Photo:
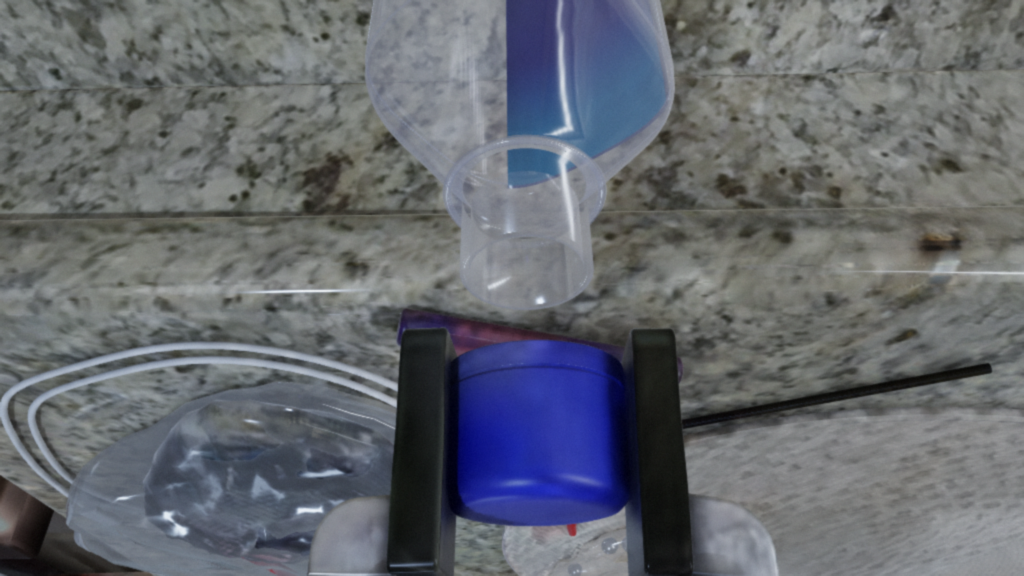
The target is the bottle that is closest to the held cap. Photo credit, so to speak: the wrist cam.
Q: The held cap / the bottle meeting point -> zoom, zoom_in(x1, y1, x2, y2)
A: zoom_in(310, 156, 730, 576)
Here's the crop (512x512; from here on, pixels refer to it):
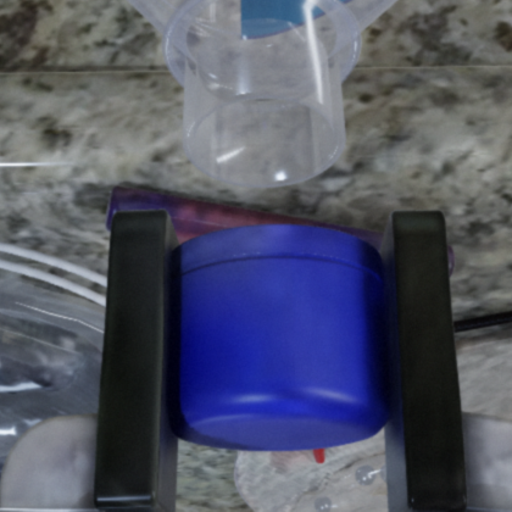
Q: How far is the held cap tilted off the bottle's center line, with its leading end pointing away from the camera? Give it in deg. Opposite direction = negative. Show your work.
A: If it were straight, the held cap would be seen about 61° from end-on
It's seen about 70° from end-on
Its tail end leans 70 - 61 = 9° away from the camera, so its leading end points toward the camera
So: -9
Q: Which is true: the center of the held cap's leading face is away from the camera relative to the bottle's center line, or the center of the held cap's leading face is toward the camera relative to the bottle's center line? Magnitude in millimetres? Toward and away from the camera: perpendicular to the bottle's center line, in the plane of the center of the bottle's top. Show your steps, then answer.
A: Leading end at [272, 265], bottle at [264, 143]
Gap along the axis ≈ 21.1 mm
Pushed straight on, it lands at [269, 145]
Its miss has a component of 2.0 px away from the camera
Scale that way ≈ 3.85 px/mm
Offset = 2.0 / 3.85 = 0.5 mm
So: Away, 0.5 mm
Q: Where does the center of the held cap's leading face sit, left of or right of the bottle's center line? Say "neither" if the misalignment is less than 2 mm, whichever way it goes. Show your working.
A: Leading end at [272, 265], bottle at [264, 143]
Gap along the axis ≈ 21.1 mm
Pushed straight on, it lands at [269, 145]
Its miss has a component of 5.5 px right
Scale that way ≈ 6.47 px/mm
Offset = 5.5 / 6.47 = 0.9 mm
So: neither
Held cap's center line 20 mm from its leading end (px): [276, 408]
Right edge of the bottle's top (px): [346, 141]
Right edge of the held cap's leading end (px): [381, 263]
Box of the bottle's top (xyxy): [182, 91, 346, 188]
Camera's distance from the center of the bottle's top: 14.1 cm
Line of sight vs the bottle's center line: 53 deg
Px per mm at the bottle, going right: 6.5
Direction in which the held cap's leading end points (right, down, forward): [-0.01, -0.89, 0.45]
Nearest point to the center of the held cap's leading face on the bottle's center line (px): [266, 263]
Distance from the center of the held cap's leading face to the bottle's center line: 1.0 mm
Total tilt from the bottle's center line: 8 deg
